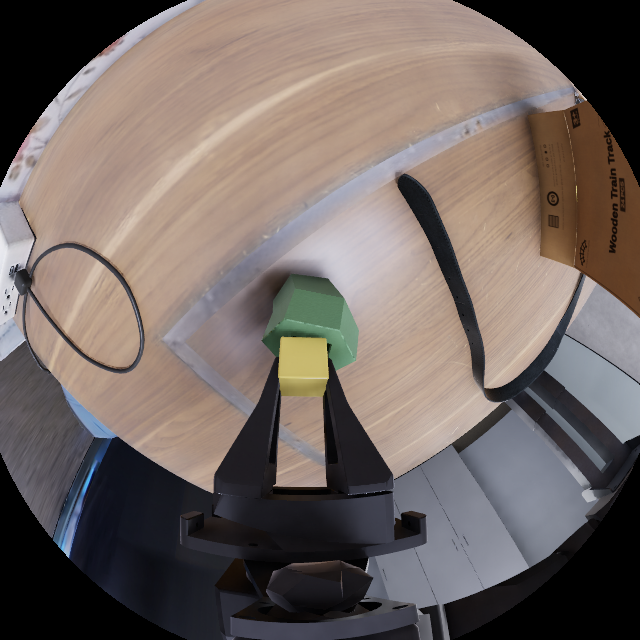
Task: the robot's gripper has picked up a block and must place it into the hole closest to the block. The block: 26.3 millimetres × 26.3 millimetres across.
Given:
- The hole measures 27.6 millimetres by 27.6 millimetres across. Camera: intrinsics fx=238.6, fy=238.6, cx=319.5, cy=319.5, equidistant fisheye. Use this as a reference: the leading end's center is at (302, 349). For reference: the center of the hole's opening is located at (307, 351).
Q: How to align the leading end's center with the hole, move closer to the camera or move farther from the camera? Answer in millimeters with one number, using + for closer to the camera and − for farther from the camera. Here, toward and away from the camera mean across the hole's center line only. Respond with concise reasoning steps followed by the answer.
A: Leading end at (302, 349), hole at (307, 351)
Gap along the axis ≈ 3.8 mm
Pushed straight in, it lands at (304, 344)
Its miss has a component of 6.2 px closer to the camera
Scale that way ≈ 0.86 px/mm
Offset = 6.2 / 0.86 = 7.2 mm
So: -7.2
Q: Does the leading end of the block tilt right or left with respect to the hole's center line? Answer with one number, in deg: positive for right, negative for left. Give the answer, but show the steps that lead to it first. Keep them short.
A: Leading end at (302, 349)
20 mm back along its center line: (302, 378)
If it were straight, that would be at (295, 377)
The difference has a component of 7.3 px right
At about 1.75 px/mm, that's 7.3 / 1.75 = 4.2 mm
Its rear end leans asin(4.2 / 20) = 12° that way, so its leading end points left
So: -12
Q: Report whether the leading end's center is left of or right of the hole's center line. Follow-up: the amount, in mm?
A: Left, 3.5 mm
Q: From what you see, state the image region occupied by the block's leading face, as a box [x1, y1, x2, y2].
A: [280, 336, 326, 360]
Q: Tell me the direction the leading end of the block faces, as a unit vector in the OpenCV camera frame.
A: [-0.04, -0.77, 0.64]
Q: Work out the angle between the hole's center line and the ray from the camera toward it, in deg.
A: 57°
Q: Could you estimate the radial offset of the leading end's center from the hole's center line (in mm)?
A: 8.0 mm
